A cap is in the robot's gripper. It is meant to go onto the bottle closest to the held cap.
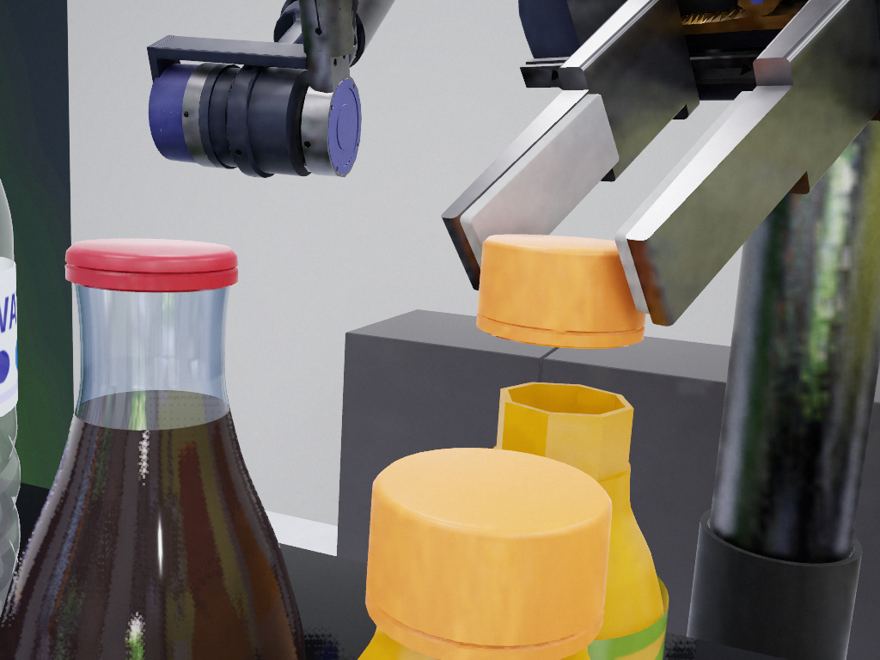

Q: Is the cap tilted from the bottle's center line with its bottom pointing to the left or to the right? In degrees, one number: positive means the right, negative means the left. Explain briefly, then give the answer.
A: Bottom at (558,332)
10 mm back along its center line: (563,281)
If it were straight, that would be at (563,281)
The difference has a component of 0.0 px to the left
At about 5.22 px/mm, that's 0.0 / 5.22 = 0.0 mm
Its top leans asin(0.0 / 10) = 0° that way
So: 0
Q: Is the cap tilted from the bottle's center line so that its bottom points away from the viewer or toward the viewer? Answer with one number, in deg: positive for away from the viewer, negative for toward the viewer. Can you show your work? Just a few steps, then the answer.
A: Bottom at (558,332)
10 mm back along its center line: (563,281)
If it were straight, that would be at (563,281)
The difference has a component of 0.0 px toward the viewer
At about 0.59 px/mm, that's 0.0 / 0.59 = 0.0 mm
Its top leans asin(0.0 / 10) = 0° that way
So: 0
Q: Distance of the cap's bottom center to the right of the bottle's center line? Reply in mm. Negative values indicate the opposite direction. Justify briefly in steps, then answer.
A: Bottom at (558,332), bottle at (565,398)
Gap along the axis ≈ 13.6 mm
Pushed straight on, it lands at (553,399)
Its miss has a component of 11.7 px to the left
Scale that way ≈ 5.07 px/mm
Offset = 11.7 / 5.07 = 2.3 mm
So: -2.3
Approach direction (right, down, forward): [-0.06, 0.98, 0.18]
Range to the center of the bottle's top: 17.8 cm
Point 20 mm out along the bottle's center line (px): (573,299)
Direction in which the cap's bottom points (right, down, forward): [-0.06, 0.98, 0.18]
